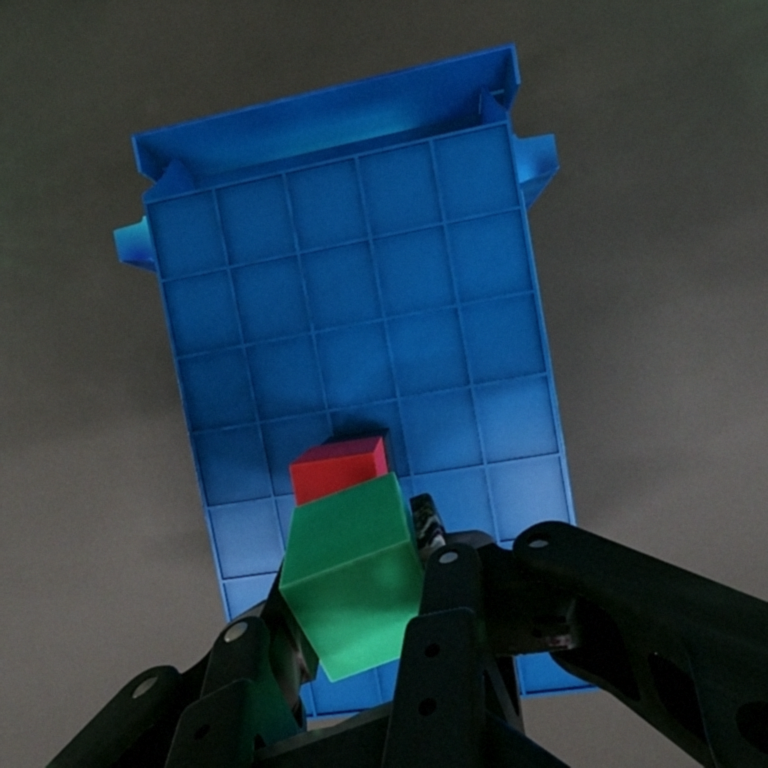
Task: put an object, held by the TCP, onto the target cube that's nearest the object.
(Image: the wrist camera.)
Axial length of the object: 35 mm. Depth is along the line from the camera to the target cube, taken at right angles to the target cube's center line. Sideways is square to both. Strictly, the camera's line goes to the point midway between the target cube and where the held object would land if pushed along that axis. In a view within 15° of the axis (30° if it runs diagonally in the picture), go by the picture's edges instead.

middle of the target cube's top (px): (338, 501)
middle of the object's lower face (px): (361, 531)
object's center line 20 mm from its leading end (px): (365, 574)
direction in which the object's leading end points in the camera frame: [-0.10, -0.30, 0.95]
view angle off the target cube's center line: 22°
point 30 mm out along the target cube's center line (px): (321, 531)
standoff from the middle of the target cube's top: 25.9 mm
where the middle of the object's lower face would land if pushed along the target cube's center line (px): (370, 504)

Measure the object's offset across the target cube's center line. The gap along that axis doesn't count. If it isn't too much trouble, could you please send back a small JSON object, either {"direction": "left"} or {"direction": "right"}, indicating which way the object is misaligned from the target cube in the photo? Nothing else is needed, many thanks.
{"direction": "right"}

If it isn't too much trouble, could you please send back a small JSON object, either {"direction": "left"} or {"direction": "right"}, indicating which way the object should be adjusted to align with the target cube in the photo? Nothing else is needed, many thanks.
{"direction": "left"}

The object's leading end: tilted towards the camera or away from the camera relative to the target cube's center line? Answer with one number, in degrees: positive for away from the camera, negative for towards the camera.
-9

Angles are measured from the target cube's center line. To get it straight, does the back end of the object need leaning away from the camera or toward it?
Toward the camera

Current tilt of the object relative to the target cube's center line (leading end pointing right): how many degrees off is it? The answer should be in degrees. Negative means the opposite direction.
-15

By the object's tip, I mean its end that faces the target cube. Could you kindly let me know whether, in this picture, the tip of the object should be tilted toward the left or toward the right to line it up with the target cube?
The tip should be tilted toward the right.

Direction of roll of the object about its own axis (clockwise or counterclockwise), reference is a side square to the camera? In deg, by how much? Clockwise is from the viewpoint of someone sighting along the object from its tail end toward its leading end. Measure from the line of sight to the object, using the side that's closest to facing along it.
17° counterclockwise

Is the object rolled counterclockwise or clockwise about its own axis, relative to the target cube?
counterclockwise

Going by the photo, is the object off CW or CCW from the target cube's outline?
It's off 10° CCW.

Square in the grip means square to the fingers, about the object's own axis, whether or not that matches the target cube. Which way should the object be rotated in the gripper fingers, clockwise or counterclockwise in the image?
Counterclockwise
